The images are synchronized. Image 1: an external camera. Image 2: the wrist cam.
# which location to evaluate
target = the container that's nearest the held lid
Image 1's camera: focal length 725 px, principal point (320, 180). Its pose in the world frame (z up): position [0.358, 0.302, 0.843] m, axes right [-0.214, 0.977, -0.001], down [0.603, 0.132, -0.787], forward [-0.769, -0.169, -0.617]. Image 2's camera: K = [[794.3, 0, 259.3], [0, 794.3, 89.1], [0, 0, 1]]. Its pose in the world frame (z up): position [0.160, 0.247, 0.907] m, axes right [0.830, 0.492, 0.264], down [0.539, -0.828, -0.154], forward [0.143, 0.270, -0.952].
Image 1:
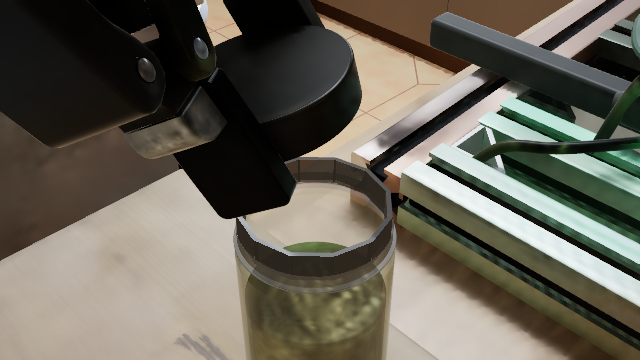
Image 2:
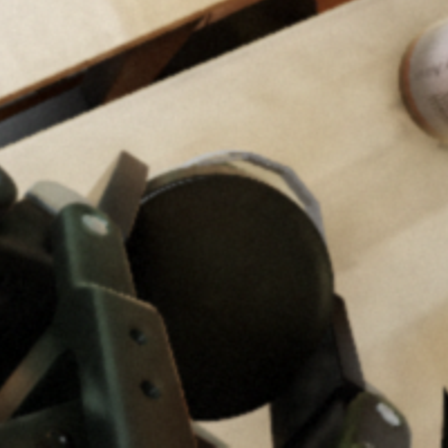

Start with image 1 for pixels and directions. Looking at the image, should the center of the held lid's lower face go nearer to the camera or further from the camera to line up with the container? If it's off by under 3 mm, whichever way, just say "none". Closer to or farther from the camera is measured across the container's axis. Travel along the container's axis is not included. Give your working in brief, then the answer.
Image 1: leading end at (271, 110), container at (314, 202)
Image 2: leading end at (204, 281), container at (243, 242)
Let g be the gap along the axis, d the offset away from image 1's camera, and s the offset to the right in image 1
s ≈ -11.1 mm
In image 1 it looks 25.3 mm out along the axis: 0.77 g + 0.64 d + 0.02 s = 25.3
In image 2 it looks -7.1 mm out along the axis: 0.25 g - 0.96 d + 0.15 s = -7.1
Solving: g = 23.4 mm, d = 11.7 mm
Final answer: nearer
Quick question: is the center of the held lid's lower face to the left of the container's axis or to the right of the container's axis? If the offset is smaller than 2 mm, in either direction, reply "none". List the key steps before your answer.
Leading end at (271, 110), container at (314, 202)
Gap along the axis ≈ 23.5 mm
Pushed straight on, it lands at (274, 178)
Its miss has a component of 38.5 px to the left
Scale that way ≈ 3.48 px/mm
Offset = 38.5 / 3.48 = 11.1 mm
Final answer: left
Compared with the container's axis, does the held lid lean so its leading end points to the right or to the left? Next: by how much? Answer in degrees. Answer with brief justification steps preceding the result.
Leading end at (271, 110)
10 mm back along its center line: (261, 79)
If it were straight, that would be at (269, 78)
The difference has a component of 8.0 px to the left
At about 3.78 px/mm, that's 8.0 / 3.78 = 2.1 mm
Its tail end leans asin(2.1 / 10) = 12° that way, so its leading end points to the right
Final answer: right, 12 degrees
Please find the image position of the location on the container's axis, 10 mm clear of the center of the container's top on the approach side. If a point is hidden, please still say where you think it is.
(313, 174)
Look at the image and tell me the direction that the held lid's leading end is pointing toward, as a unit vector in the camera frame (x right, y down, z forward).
[0.21, 0.76, 0.61]
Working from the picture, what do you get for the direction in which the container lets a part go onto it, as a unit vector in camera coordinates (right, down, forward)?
[0.00, 0.79, 0.62]
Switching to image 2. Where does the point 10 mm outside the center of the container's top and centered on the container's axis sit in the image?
(253, 243)
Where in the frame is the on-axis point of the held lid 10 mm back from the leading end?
(211, 295)
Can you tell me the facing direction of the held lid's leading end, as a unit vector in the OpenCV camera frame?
[-0.21, -0.05, 0.98]
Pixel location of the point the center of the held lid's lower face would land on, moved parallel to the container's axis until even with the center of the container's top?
(185, 274)
